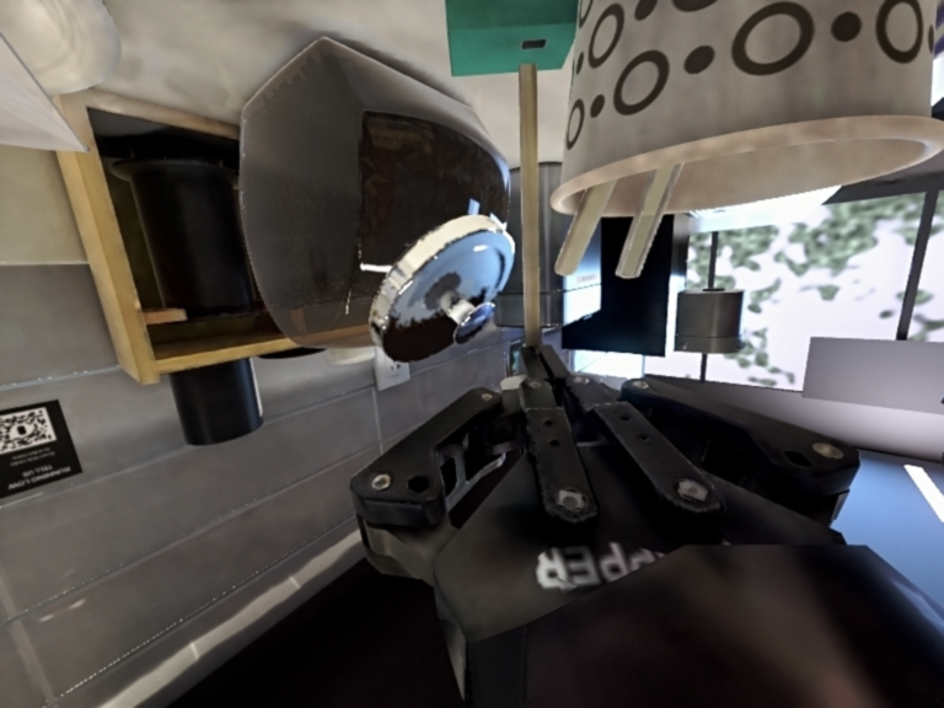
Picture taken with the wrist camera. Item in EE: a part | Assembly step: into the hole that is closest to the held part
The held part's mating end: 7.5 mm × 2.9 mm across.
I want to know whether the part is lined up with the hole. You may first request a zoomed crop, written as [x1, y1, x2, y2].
[460, 0, 590, 130]
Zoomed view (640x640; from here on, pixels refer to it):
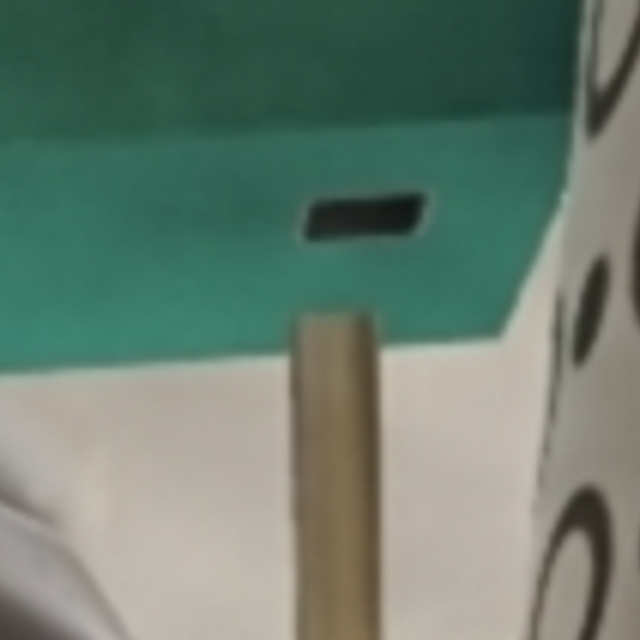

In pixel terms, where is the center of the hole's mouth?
[364, 217]

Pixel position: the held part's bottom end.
[334, 322]

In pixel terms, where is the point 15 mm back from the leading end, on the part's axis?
[338, 524]

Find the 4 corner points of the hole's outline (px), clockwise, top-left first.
[310, 201], [429, 192], [416, 233], [301, 241]

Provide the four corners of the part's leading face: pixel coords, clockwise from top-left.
[294, 314], [381, 311], [373, 331], [288, 334]

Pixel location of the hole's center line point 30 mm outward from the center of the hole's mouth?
[371, 614]

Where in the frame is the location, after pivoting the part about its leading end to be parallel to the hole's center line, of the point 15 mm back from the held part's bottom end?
[339, 524]

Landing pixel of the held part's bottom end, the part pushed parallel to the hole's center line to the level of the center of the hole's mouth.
[331, 199]

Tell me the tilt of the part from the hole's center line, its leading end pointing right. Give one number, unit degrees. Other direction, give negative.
0

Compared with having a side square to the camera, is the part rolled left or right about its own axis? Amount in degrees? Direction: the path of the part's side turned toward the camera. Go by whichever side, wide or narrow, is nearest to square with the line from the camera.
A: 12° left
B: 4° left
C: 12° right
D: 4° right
C

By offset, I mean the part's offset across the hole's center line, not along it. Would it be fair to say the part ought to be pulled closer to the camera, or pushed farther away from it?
pushed

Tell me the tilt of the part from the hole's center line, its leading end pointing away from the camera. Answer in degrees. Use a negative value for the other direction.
0

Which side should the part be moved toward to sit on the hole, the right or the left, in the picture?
right

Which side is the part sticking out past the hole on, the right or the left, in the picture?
left
